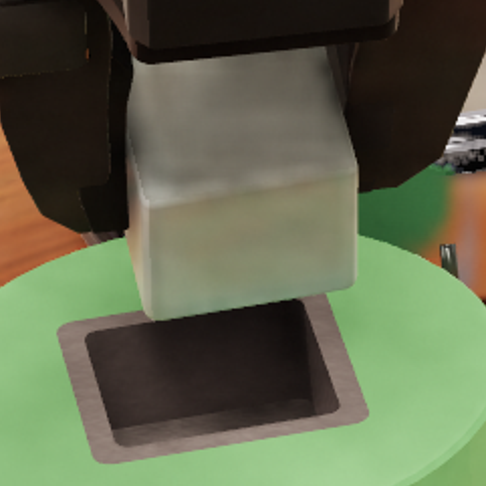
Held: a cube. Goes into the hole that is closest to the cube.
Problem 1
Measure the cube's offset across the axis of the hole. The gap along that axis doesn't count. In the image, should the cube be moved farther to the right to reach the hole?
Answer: No
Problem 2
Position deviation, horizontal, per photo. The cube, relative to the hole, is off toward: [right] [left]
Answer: Right
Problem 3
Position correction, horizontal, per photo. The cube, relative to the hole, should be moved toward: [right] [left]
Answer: Left
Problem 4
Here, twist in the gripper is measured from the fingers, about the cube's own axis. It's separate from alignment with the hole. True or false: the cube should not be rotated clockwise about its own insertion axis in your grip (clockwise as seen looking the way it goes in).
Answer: False
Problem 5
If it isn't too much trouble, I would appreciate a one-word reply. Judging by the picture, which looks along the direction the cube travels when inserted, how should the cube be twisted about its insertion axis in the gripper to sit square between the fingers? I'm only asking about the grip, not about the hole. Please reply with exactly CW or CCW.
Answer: CW
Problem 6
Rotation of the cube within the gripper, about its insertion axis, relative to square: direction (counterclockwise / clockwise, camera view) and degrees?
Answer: counterclockwise, 4°
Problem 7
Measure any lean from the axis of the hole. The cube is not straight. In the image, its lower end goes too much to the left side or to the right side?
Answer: left
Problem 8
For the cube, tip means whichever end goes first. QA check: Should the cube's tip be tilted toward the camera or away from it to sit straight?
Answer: The tip should be tilted 22° toward the camera.
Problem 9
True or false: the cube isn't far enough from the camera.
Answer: False
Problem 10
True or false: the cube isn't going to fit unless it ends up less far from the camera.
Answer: True
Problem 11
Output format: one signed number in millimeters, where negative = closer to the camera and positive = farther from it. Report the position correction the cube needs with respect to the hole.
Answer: -4.1
